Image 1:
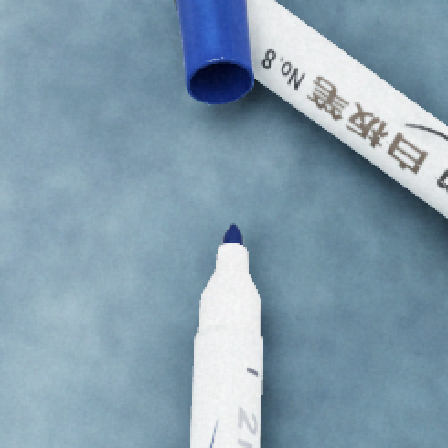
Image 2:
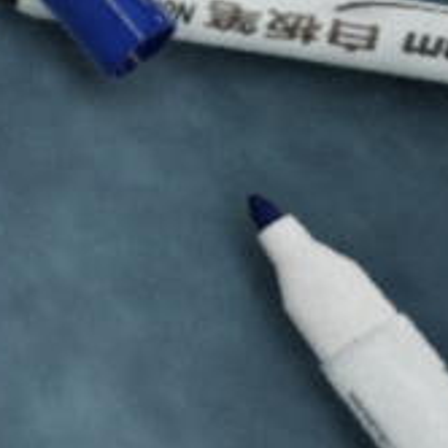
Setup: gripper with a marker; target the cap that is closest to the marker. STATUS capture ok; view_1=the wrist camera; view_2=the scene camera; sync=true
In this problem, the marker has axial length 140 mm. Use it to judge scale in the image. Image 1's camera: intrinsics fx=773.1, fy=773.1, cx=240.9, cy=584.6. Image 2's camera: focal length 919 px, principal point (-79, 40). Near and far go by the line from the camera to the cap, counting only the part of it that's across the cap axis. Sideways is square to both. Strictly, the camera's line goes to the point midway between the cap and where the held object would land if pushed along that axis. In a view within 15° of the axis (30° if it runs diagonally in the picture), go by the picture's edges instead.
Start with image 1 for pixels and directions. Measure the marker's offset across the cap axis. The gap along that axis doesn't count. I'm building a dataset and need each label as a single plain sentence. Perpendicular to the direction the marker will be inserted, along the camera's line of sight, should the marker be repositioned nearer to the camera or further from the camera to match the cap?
It should be repositioned nearer to the camera.
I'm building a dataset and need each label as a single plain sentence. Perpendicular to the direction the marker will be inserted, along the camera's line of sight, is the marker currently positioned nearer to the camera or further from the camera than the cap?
It is positioned further from the camera.
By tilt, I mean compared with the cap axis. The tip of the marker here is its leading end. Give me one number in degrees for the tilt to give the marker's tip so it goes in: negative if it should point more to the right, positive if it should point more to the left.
+7.6°
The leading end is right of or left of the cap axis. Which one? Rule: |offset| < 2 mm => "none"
none
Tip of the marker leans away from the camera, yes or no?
Yes
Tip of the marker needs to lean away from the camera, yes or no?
No
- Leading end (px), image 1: (233, 225)
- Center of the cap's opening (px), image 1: (220, 83)
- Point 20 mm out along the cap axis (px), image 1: (229, 176)
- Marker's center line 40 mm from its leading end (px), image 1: (226, 403)
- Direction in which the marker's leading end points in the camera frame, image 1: [0.03, -0.99, 0.13]
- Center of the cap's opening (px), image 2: (143, 52)
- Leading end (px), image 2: (251, 196)
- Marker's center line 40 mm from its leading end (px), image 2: (429, 429)
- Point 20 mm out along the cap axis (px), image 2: (221, 144)
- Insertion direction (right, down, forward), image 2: [-0.56, -0.75, 0.36]
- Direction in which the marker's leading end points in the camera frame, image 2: [-0.44, -0.74, 0.51]
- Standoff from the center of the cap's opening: 29 mm
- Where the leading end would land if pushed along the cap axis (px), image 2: (137, 61)
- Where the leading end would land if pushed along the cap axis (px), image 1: (219, 92)
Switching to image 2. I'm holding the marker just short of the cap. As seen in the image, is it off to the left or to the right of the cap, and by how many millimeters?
To the left, 2 mm
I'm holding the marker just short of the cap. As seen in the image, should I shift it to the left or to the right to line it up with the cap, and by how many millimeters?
To the right, 2 mm
